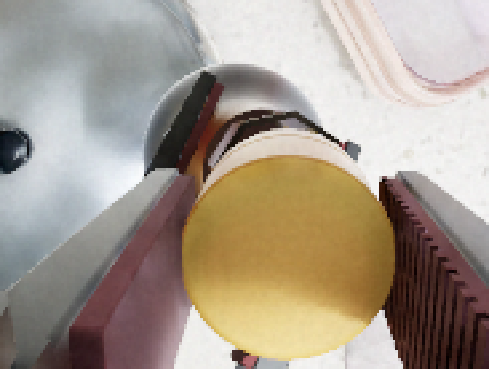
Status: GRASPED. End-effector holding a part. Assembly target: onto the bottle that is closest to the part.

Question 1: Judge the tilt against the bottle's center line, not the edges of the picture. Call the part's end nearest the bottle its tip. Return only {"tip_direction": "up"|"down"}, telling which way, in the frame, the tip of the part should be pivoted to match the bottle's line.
{"tip_direction": "down"}
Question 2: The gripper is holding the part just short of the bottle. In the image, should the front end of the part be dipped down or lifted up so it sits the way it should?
down
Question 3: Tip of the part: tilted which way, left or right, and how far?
8° to the right
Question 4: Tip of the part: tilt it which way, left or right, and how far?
8° to the left
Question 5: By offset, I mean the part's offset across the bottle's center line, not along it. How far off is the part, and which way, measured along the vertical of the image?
6.1 mm toward the bottom
